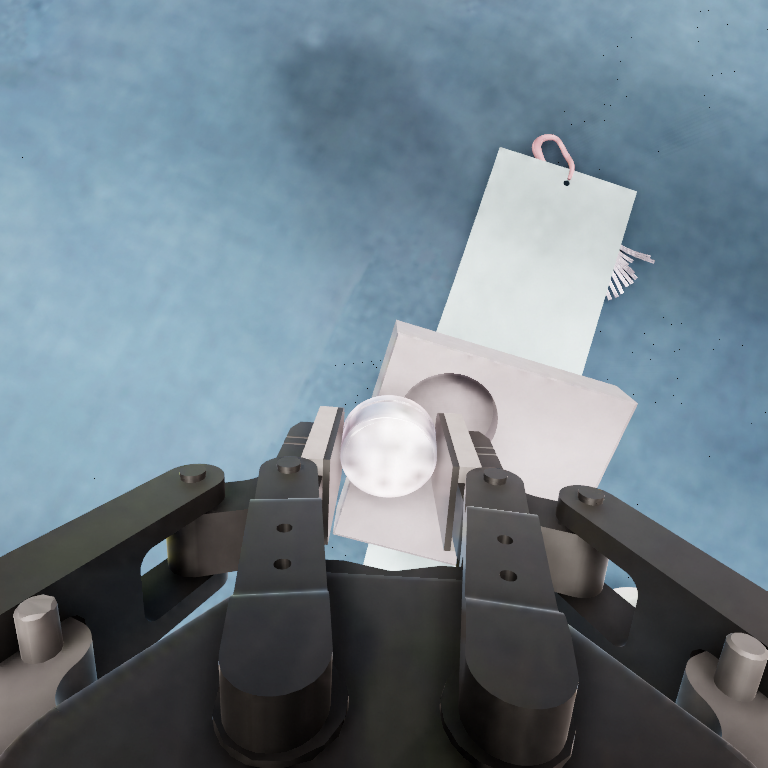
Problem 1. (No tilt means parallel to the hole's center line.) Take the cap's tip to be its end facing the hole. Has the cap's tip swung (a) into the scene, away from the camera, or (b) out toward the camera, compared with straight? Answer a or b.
b

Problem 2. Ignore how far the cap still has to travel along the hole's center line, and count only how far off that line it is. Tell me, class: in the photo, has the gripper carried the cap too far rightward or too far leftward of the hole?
It has carried it too far leftward.

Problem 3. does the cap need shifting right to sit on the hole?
yes

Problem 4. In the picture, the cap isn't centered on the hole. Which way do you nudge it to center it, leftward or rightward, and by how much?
Rightward, 17.9 mm
